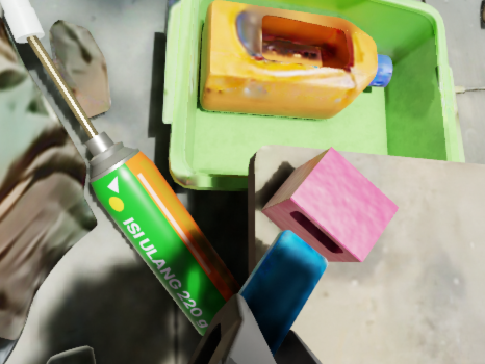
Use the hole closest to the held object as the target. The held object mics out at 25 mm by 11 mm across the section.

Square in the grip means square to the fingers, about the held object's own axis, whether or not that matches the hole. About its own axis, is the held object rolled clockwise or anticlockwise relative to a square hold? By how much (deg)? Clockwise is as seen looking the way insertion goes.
Anticlockwise, 8°
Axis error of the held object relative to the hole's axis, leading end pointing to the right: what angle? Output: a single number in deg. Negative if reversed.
-4
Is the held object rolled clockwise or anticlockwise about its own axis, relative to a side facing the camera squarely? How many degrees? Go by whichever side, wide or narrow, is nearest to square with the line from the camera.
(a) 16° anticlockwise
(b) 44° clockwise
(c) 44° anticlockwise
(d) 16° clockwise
d
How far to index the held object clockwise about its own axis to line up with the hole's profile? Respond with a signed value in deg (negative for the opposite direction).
-1
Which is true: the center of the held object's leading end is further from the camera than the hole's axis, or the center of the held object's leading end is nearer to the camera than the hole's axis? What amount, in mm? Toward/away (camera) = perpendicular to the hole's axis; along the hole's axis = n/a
Nearer, 14.1 mm
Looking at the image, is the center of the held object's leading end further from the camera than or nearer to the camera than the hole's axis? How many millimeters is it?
Nearer, 14.1 mm
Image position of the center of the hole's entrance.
(315,232)
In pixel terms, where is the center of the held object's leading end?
(305,244)
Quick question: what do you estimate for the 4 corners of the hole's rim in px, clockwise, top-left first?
(287,213), (298,209), (346,252), (332,253)
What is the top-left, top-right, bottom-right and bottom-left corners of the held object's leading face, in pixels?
(281,229), (288,227), (331,261), (322,261)
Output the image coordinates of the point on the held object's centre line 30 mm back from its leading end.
(267,304)
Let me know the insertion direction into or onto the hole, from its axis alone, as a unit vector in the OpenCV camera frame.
[0.61, -0.70, 0.37]
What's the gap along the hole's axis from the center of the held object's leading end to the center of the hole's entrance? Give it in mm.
11.3 mm
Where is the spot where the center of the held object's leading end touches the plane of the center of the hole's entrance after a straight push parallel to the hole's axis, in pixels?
(320,225)
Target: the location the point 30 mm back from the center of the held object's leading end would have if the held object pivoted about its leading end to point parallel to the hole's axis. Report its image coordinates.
(263,301)
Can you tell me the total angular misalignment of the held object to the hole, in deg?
4°
